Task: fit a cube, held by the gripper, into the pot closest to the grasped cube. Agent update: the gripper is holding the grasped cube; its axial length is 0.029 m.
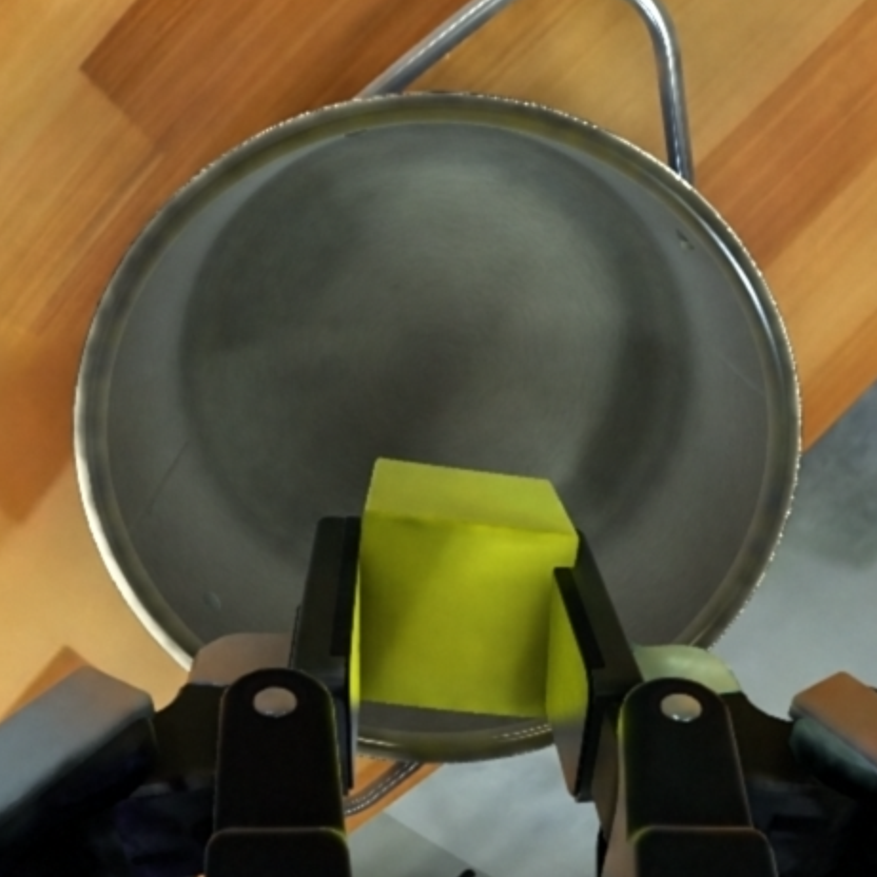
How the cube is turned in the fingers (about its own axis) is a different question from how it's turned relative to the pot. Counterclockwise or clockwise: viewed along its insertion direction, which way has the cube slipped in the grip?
It has slipped clockwise in the grip.
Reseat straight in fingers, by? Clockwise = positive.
-6°
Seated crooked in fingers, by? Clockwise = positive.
+6°
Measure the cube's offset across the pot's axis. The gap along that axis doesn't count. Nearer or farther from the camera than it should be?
farther
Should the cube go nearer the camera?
Yes
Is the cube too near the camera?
No
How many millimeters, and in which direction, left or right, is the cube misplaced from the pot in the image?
1.6 mm, right
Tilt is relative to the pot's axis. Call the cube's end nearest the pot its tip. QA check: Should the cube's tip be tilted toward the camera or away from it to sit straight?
The tip should be tilted 10° toward the camera.
